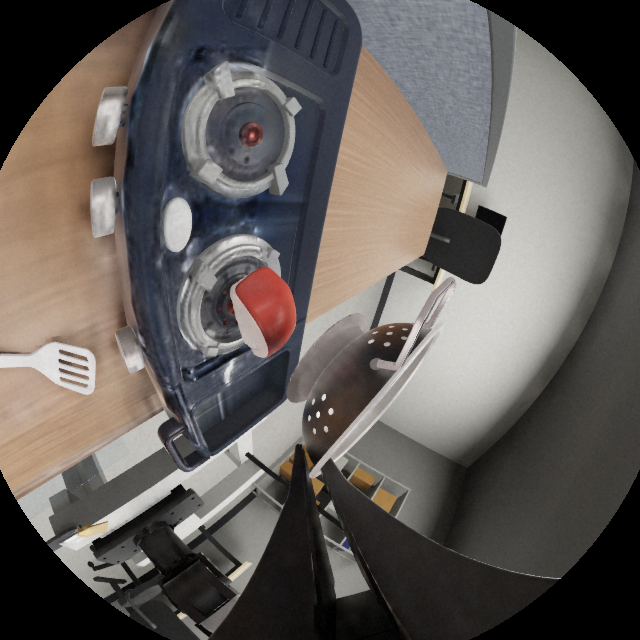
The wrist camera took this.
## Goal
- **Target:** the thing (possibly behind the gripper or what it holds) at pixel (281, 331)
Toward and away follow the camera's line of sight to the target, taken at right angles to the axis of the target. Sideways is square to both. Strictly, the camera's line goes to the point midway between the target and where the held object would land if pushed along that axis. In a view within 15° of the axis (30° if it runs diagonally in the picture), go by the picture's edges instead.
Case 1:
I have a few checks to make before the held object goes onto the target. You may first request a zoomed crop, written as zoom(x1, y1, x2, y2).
zoom(180, 260, 410, 490)
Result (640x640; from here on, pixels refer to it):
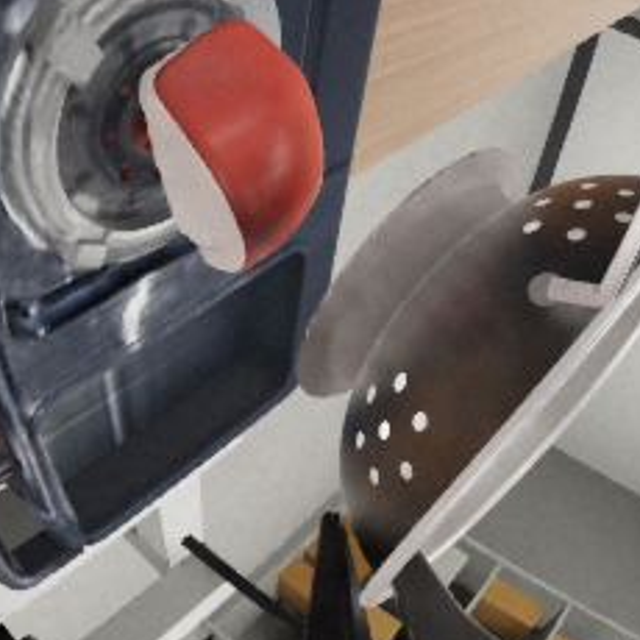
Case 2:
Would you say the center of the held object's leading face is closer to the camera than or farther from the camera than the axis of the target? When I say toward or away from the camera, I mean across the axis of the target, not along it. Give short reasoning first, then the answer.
Leading end at [414, 278], target at [283, 198]
Gap along the axis ≈ 29.6 mm
Pushed straight on, it lands at [299, 209]
Its miss has a component of 19.8 px farther from the camera
Scale that way ≈ 2.46 px/mm
Offset = 19.8 / 2.46 = 8.0 mm
So: farther
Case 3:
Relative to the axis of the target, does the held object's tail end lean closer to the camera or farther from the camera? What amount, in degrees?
closer, 2°
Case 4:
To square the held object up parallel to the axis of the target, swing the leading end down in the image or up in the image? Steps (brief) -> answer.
Leading end at [414, 278]
30 mm back along its center line: [533, 379]
If it were straight, that would be at [549, 357]
The difference has a component of 27.2 px down in the image
At about 5.54 px/mm, that's 27.2 / 5.54 = 4.9 mm
Its tail end leans asin(4.9 / 30) = 9° that way, so its leading end points up in the image
So: down
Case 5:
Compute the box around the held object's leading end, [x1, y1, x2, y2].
[293, 146, 515, 393]
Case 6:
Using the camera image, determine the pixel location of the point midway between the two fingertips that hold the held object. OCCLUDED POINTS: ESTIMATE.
[353, 515]
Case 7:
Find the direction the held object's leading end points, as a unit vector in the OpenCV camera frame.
[-0.70, -0.55, 0.46]
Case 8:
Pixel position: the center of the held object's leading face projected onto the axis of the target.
[402, 271]
